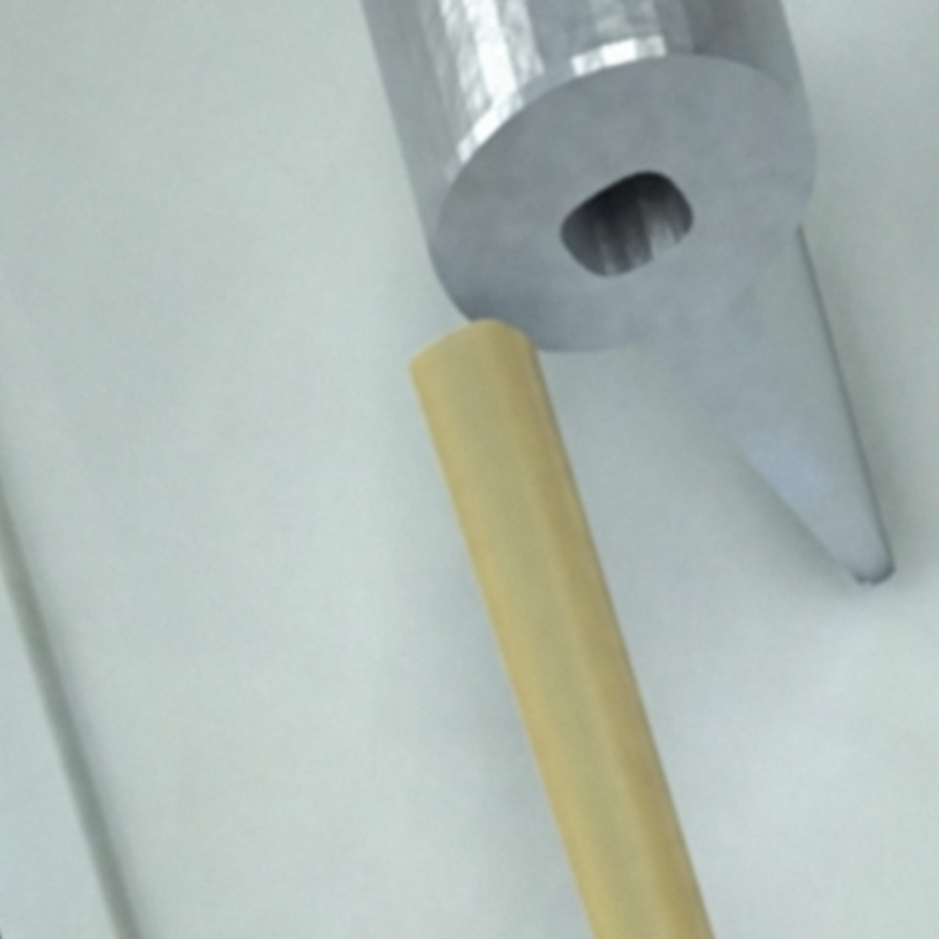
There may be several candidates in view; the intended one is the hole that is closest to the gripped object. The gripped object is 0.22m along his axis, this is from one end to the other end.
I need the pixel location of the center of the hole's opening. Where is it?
(627, 227)
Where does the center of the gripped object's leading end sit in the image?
(469, 351)
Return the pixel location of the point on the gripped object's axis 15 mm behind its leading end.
(573, 682)
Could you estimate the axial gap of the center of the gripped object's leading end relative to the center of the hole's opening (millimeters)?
6
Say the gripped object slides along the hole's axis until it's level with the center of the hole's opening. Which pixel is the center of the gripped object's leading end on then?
(434, 221)
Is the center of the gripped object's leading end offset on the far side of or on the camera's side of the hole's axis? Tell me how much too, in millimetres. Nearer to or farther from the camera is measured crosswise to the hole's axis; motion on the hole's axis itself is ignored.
4 mm to the camera's side
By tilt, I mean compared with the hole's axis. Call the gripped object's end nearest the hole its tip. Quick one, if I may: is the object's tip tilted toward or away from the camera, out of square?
Toward
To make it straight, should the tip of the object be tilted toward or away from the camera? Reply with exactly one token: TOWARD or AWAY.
AWAY
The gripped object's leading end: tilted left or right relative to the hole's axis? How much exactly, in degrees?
2° left
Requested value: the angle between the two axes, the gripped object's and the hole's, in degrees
9
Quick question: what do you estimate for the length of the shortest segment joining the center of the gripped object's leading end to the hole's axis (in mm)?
9
